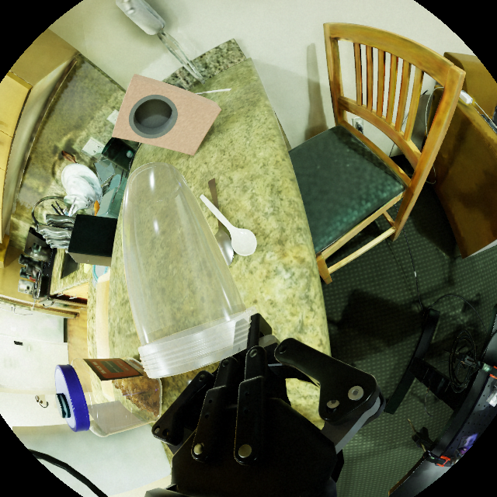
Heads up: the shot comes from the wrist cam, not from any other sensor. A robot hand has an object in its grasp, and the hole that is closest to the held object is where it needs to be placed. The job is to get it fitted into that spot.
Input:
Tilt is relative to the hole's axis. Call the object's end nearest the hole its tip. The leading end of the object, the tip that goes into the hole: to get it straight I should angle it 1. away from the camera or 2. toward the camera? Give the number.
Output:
1

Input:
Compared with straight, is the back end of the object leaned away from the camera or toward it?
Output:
Away from the camera

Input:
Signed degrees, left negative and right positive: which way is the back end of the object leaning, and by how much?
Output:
+5°

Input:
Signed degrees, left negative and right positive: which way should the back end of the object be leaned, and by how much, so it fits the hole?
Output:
-5°

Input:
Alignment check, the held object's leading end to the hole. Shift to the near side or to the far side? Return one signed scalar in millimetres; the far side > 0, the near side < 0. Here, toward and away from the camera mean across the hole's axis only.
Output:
4

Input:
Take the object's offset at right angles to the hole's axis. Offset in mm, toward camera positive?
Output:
4 mm

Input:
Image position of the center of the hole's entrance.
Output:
(153, 117)

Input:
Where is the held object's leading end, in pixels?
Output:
(154, 182)

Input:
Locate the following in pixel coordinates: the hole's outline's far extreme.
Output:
(152, 134)

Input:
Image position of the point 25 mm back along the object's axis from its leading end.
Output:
(157, 198)

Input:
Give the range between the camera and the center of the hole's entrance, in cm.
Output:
44.0 cm

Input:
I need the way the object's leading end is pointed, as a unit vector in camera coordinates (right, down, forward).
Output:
[-0.39, -0.86, 0.32]

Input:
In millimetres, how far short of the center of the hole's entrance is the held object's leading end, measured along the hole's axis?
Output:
Can't tell exactly at this size: roughly 201 to 246 mm. A closer look would settle it.

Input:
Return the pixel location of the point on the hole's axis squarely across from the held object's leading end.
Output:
(154, 185)
